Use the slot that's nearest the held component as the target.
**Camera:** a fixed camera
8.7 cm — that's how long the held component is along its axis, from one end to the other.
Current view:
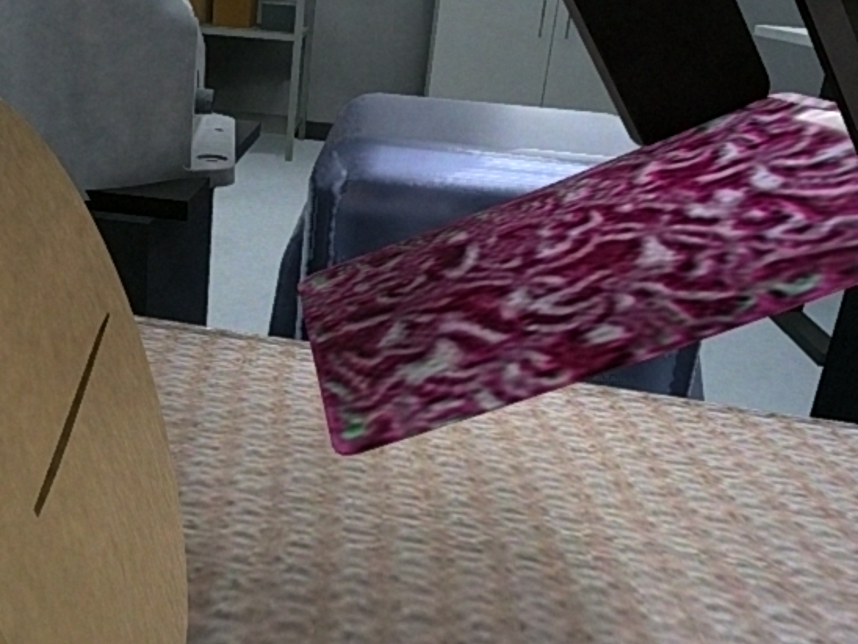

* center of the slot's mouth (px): [80, 391]
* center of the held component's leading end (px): [311, 351]
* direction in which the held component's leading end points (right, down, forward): [-0.93, 0.36, 0.07]
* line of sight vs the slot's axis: 72.2 degrees
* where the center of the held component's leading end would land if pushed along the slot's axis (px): [91, 420]

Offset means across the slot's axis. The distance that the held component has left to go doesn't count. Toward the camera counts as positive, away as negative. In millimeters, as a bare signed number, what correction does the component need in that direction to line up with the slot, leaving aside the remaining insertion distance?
1

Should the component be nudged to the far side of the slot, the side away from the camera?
No

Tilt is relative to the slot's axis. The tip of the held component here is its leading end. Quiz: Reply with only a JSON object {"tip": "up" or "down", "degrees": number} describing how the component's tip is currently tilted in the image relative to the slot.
{"tip": "down", "degrees": 3.0}

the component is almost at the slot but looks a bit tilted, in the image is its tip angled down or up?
its tip is angled down.

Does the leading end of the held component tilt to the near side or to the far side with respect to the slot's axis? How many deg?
1.2 degrees to the far side

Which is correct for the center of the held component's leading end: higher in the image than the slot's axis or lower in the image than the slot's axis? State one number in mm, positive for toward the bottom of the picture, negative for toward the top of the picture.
+4

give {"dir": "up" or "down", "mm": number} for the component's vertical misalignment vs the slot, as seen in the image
{"dir": "down", "mm": 4}
